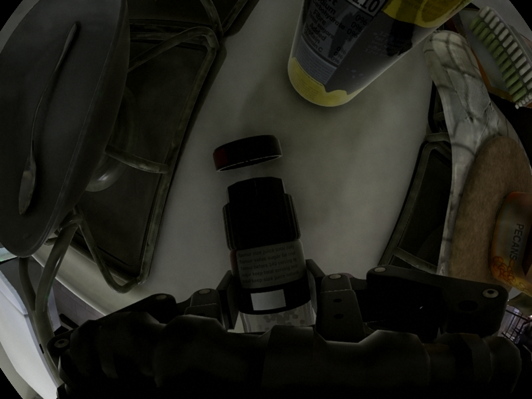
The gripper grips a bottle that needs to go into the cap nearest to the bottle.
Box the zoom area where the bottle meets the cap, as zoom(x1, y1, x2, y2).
zoom(110, 50, 400, 340)
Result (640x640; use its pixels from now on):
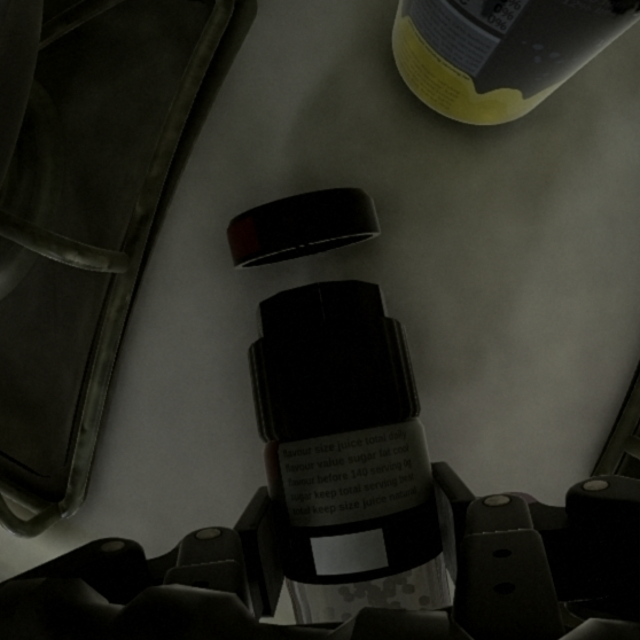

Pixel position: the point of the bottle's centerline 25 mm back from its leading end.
(334, 393)

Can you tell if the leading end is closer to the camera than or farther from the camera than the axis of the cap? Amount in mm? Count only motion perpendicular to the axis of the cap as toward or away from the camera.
Can't tell exactly from this view: probably between 16 mm closer and 2 mm farther. A closer look or another angle would help.

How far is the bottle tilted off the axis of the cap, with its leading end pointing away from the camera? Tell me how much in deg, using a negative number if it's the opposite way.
19

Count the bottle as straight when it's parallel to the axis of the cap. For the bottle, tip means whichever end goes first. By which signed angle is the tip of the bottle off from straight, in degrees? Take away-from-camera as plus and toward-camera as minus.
+19°

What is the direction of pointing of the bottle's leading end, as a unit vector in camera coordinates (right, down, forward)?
[-0.17, -0.96, 0.22]

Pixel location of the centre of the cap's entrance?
(307, 251)

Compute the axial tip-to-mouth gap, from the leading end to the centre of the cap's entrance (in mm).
15

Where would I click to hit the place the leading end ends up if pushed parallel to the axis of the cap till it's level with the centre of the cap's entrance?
(307, 250)

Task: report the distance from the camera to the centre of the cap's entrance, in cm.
13.2 cm

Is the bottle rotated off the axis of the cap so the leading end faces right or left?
Right

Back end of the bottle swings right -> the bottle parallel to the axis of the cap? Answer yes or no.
Yes
